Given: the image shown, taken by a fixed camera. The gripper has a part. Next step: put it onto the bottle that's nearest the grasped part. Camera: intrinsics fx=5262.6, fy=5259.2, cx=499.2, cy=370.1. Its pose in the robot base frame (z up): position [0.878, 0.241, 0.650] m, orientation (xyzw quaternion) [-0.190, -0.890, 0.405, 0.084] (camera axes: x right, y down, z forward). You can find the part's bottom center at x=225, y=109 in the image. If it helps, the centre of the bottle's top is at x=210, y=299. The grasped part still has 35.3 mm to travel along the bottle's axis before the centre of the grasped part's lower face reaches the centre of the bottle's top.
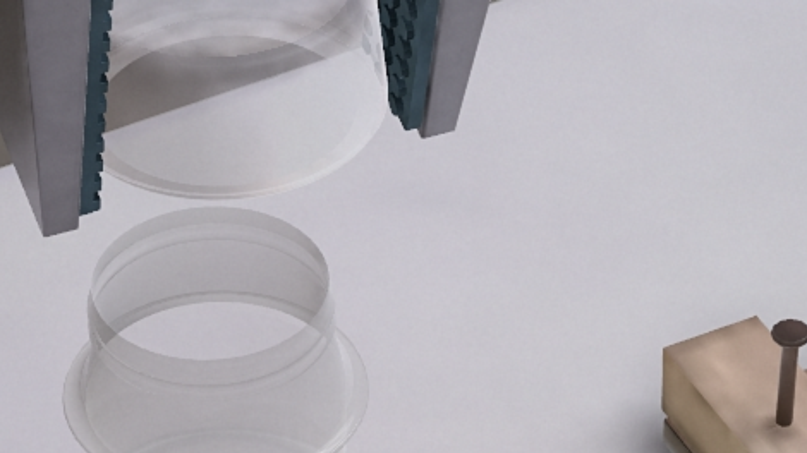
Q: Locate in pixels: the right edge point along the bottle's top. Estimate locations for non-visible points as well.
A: x=335, y=292
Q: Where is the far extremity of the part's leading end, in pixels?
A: x=221, y=17
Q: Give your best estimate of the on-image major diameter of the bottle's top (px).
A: 248
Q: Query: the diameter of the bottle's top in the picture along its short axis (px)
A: 160
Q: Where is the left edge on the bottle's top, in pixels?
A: x=85, y=305
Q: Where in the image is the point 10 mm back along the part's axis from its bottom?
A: x=221, y=45
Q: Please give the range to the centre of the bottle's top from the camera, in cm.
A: 71.1 cm
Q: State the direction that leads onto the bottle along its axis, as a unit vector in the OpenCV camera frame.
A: [0.00, 0.75, 0.66]
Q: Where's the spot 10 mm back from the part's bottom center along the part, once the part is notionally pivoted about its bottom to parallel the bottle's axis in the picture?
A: x=222, y=48
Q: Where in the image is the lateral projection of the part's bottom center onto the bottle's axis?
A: x=199, y=92
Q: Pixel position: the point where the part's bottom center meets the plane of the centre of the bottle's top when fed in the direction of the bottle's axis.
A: x=235, y=315
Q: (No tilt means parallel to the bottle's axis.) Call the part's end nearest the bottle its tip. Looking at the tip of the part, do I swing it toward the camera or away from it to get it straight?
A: Away
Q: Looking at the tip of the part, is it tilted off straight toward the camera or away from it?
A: Toward
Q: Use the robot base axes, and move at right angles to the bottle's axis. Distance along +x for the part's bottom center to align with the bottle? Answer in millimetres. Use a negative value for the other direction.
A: 2
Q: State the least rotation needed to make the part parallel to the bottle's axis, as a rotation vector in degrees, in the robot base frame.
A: [-3, 1, 0]
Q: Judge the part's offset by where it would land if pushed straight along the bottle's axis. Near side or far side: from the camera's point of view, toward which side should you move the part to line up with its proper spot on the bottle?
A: Far side
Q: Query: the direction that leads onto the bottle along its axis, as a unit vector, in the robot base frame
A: [0.00, 0.00, -1.00]
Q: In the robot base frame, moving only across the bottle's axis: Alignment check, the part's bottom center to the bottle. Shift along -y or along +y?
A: -y
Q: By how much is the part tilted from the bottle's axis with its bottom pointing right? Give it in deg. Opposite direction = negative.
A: 0.6
